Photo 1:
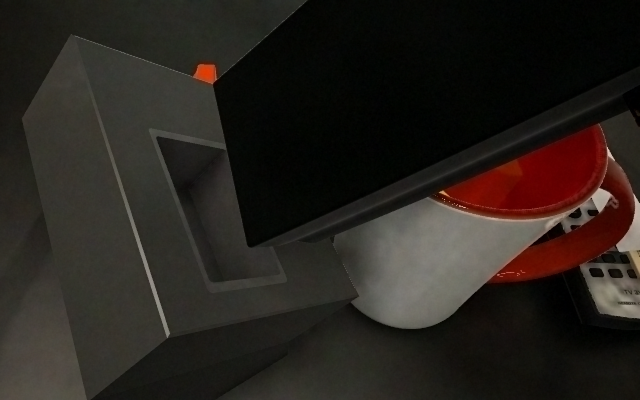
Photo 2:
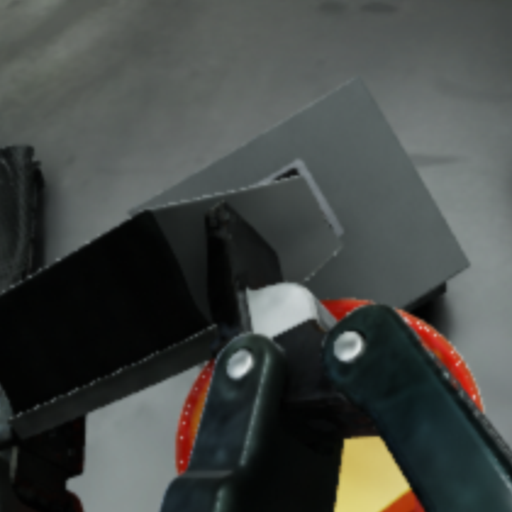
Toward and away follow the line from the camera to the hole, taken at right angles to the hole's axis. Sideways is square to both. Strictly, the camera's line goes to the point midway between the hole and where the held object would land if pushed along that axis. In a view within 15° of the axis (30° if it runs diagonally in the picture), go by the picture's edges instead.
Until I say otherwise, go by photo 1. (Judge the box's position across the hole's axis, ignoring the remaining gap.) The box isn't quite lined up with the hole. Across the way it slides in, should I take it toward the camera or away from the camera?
toward

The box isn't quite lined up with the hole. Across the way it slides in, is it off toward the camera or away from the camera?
away

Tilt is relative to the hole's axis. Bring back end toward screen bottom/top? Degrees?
Toward screen top, 9°

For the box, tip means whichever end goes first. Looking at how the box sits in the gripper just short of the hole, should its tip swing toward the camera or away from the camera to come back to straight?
Its tip should swing 12° toward the camera.

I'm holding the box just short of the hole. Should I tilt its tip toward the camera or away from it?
Toward the camera.
